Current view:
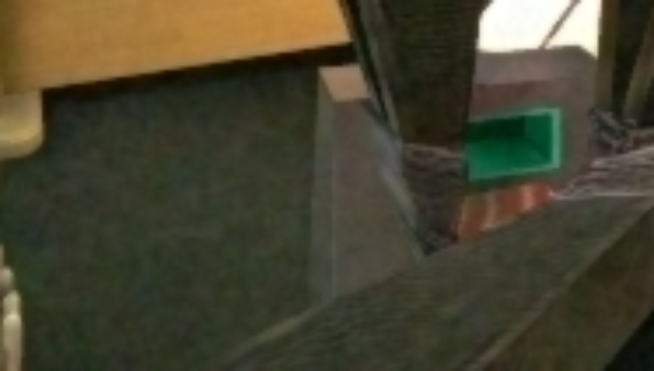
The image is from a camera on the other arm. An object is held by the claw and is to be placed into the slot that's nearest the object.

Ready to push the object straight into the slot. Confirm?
Not yet. Tilt the object's back end 3° down in the image, pivoting on its leading end. Roll it 2° clockwise, as seen from its back end. Move the object 3 mm right and 13 mm up in the image. Then guide it straight in.

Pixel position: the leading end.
(485,215)

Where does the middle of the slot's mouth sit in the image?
(489,146)

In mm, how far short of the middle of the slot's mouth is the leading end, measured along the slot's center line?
Hard to tell from this far: probably 0 to 32 mm. A closer look would settle it.

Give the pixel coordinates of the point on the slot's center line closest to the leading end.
(497,155)

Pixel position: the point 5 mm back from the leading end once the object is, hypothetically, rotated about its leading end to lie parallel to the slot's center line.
(490,221)

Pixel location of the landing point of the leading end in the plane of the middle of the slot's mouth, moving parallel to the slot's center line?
(478,204)

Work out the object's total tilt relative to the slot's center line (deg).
3°
